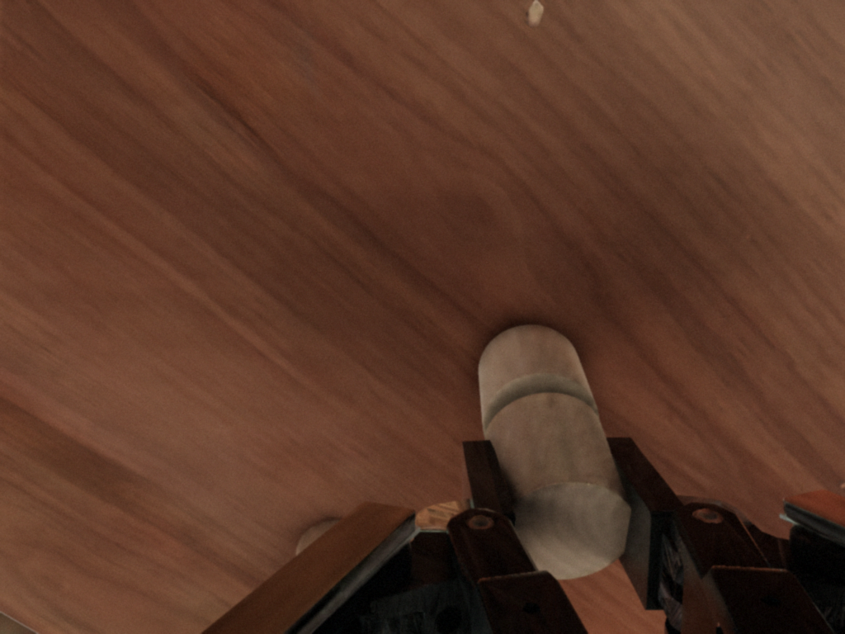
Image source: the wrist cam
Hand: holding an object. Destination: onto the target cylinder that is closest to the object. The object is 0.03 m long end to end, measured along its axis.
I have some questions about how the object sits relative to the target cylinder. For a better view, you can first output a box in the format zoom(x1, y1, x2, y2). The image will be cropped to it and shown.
zoom(440, 370, 680, 610)
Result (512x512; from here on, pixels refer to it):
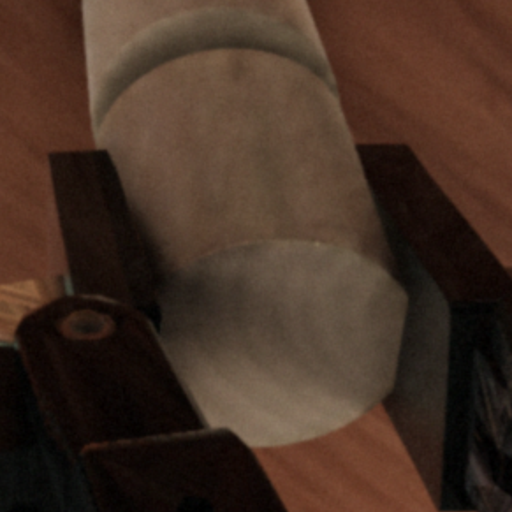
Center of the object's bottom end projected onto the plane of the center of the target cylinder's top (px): [216, 129]
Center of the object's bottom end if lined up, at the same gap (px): [219, 136]
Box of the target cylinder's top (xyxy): [91, 9, 340, 220]

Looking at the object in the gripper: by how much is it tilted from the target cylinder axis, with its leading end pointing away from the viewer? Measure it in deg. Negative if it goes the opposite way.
-6

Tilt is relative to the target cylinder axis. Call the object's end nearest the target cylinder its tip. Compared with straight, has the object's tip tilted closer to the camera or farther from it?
Closer to the camera.
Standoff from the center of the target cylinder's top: 4 mm

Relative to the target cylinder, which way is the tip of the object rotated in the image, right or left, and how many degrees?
Left, 2 degrees

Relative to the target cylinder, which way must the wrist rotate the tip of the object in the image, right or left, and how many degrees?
Right, 2 degrees
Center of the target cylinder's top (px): [215, 117]

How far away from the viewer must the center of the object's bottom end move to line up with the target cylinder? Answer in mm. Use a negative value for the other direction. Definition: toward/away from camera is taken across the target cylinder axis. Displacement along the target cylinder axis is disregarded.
-2
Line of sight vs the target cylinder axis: 33°
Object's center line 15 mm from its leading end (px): [244, 239]
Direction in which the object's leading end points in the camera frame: [-0.02, -0.49, 0.87]
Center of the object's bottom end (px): [220, 147]
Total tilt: 7°
